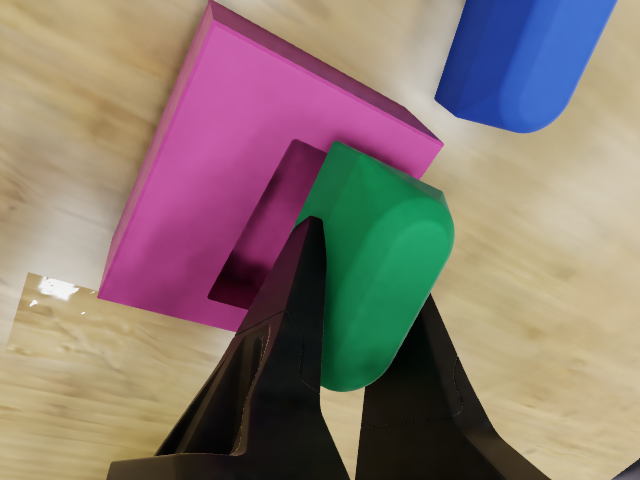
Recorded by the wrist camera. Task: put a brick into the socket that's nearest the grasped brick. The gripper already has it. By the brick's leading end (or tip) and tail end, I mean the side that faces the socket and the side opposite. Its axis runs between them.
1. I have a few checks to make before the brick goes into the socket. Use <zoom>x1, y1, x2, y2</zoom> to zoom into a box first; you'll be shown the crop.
<zoom>150, 90, 520, 460</zoom>
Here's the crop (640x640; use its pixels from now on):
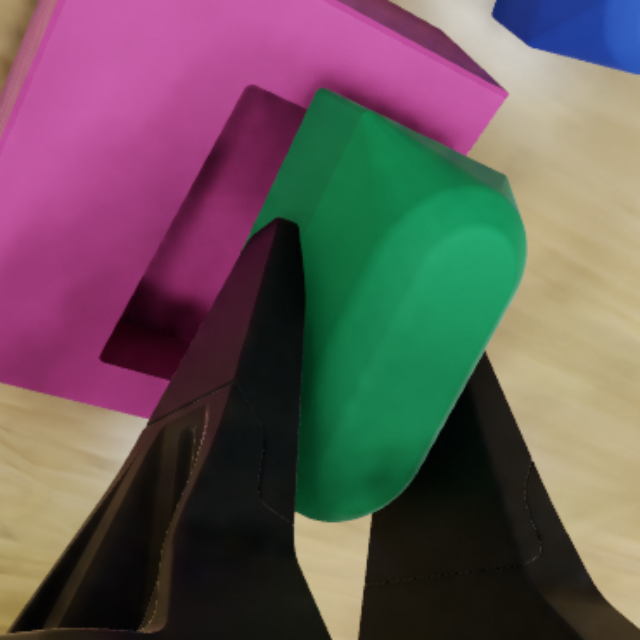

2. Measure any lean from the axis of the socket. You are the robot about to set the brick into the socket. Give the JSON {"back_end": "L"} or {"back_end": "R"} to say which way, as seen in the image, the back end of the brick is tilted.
{"back_end": "R"}

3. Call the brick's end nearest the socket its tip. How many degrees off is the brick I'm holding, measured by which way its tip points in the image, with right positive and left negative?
-12°

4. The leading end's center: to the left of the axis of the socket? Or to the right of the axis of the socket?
Right

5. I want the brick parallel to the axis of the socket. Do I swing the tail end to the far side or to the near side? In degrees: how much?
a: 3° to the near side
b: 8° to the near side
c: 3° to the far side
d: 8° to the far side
d

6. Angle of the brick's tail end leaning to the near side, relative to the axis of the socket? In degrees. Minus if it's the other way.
8

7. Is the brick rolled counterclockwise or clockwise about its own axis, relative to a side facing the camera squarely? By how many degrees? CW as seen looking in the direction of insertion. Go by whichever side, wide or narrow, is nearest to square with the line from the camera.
22° counterclockwise
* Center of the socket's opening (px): (244,261)
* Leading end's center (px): (313,273)
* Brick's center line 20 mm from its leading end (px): (358,319)
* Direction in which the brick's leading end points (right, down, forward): [-0.36, -0.37, 0.86]
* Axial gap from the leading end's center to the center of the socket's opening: 9.5 mm
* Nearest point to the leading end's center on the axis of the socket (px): (252,289)
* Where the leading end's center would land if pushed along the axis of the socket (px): (302,246)
